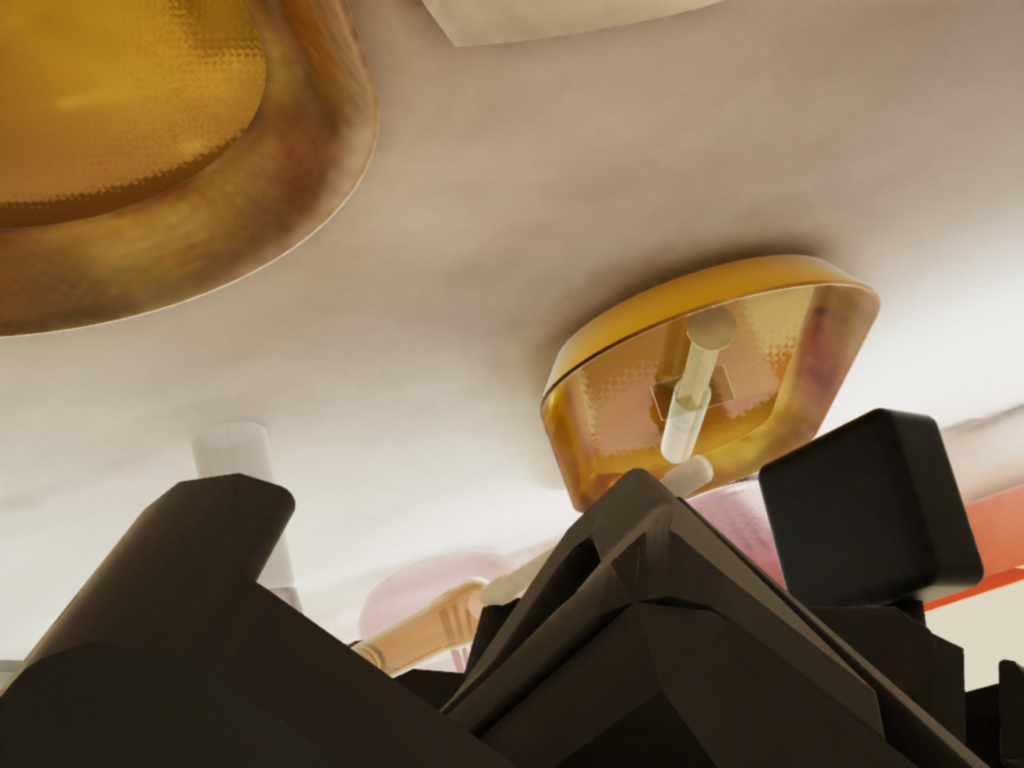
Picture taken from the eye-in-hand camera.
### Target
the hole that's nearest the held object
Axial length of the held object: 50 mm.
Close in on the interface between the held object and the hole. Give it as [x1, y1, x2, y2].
[450, 540, 560, 650]
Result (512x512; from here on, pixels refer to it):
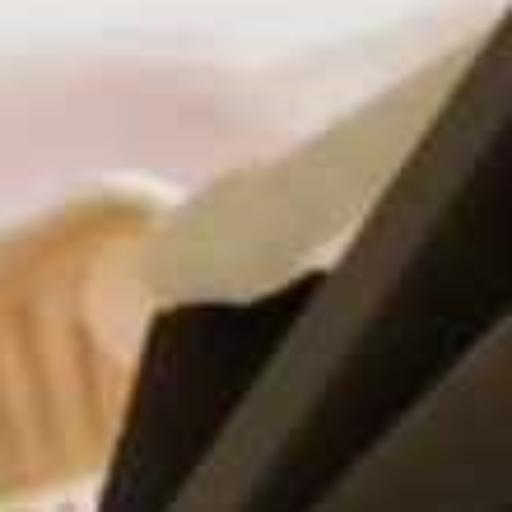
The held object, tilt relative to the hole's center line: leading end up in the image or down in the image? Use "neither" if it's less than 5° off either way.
neither
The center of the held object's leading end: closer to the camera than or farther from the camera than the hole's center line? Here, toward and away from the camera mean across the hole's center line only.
Farther
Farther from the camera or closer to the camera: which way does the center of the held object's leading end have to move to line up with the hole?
Closer
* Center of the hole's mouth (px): (143, 307)
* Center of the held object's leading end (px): (187, 270)
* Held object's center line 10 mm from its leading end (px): (352, 169)
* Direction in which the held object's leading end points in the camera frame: [-0.54, 0.45, 0.71]
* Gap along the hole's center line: 0.3 mm
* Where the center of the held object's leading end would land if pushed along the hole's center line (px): (182, 274)
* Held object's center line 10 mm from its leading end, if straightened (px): (350, 166)
